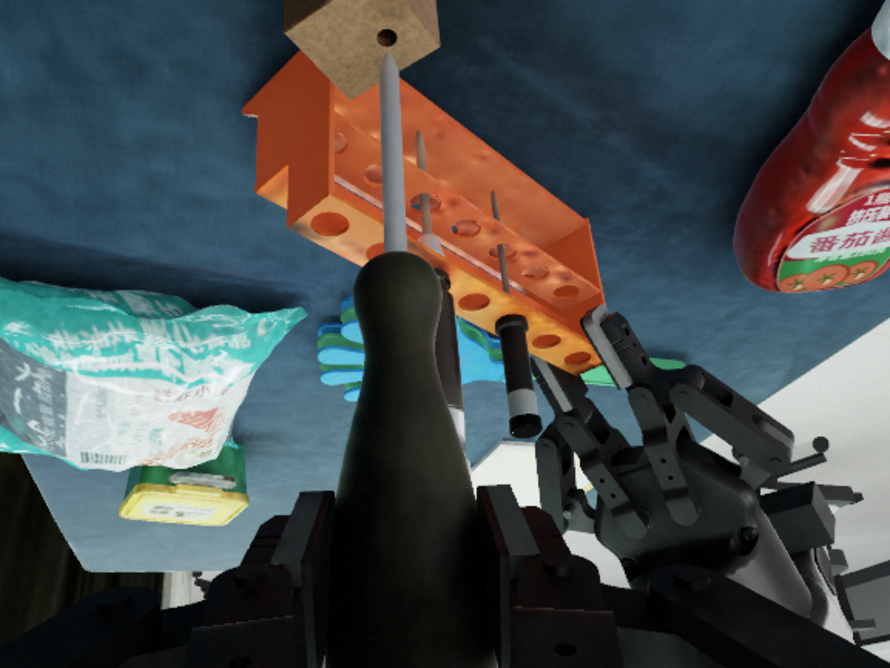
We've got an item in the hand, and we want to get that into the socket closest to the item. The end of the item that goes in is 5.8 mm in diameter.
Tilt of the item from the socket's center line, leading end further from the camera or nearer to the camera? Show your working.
If it were straight, the item would be seen about 39° from end-on
It's seen about 37° from end-on
Its back end leans 39 - 37 = 2° nearer to the camera, so its leading end points further from the camera
Final answer: Further
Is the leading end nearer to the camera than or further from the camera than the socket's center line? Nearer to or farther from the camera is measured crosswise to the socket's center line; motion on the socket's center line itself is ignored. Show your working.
Leading end at (388, 56), socket at (386, 38)
Gap along the axis ≈ 10.1 mm
Pushed straight in, it lands at (386, 33)
Its miss has a component of 4.4 px nearer to the camera
Scale that way ≈ 2.84 px/mm
Offset = 4.4 / 2.84 = 1.5 mm
Final answer: Nearer
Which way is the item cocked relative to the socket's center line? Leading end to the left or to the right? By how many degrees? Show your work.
Leading end at (388, 56)
50 mm back along its center line: (393, 181)
If it were straight, that would be at (396, 185)
The difference has a component of 2.8 px to the left
At about 3.77 px/mm, that's 2.8 / 3.77 = 0.7 mm
Its back end leans asin(0.7 / 50) = 1° that way, so its leading end points to the right
Final answer: 1° right
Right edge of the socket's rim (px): (397, 37)
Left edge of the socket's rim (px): (376, 38)
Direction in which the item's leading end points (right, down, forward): [-0.05, -0.87, 0.49]
